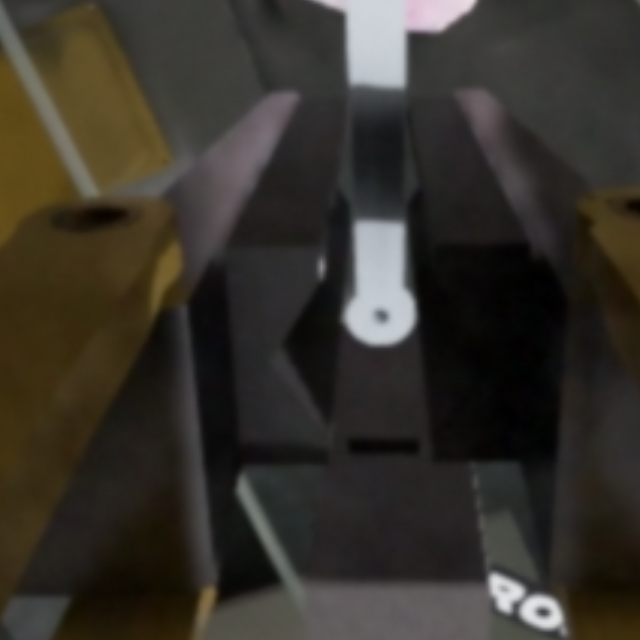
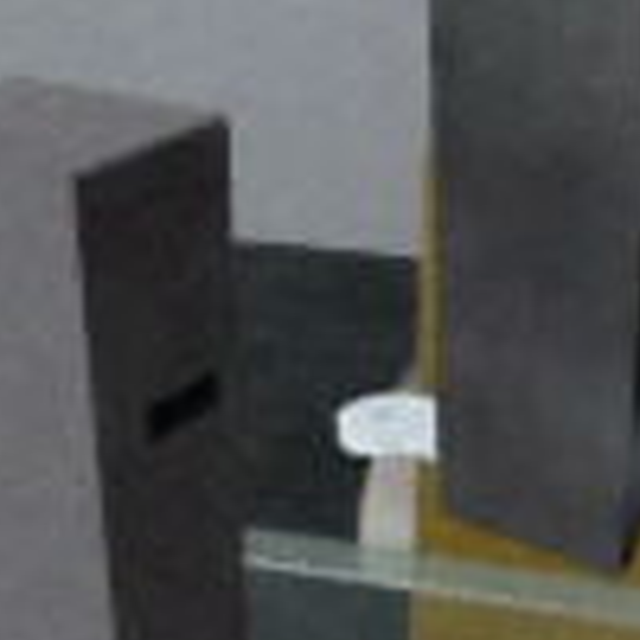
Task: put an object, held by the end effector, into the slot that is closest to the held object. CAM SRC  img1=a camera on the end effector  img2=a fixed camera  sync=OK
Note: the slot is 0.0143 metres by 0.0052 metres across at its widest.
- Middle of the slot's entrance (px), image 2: (184, 406)
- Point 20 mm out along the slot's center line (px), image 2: (306, 448)
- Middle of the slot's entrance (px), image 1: (383, 446)
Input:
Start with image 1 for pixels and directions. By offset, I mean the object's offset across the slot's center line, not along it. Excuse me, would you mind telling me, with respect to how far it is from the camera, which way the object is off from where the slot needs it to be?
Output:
Too near the camera
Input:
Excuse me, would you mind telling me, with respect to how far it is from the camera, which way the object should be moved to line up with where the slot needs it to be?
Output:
Farther from the camera
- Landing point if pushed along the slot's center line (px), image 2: (182, 362)
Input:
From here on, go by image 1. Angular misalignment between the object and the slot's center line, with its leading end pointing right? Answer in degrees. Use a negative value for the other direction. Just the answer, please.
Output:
0
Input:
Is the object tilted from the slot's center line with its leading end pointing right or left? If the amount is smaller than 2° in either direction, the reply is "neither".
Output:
neither
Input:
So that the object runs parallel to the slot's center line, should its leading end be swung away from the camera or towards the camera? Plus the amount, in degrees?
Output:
Towards, 8°
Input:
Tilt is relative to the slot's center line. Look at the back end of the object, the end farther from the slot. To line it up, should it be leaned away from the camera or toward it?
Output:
Away
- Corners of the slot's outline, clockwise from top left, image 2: (146, 409), (217, 368), (219, 403), (149, 444)
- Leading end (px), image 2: (348, 416)
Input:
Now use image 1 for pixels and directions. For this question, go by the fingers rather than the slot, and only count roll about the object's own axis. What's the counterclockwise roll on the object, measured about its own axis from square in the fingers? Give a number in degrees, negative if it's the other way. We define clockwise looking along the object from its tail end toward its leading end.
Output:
0
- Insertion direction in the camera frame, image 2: [-0.79, -0.34, 0.51]
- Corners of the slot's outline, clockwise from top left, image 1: (347, 438), (419, 439), (420, 454), (345, 453)
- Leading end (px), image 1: (380, 340)
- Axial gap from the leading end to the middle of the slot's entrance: 26.2 mm
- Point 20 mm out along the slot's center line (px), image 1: (382, 354)
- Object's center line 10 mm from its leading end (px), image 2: (417, 428)
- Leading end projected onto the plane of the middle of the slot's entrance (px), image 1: (381, 465)
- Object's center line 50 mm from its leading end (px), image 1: (377, 60)
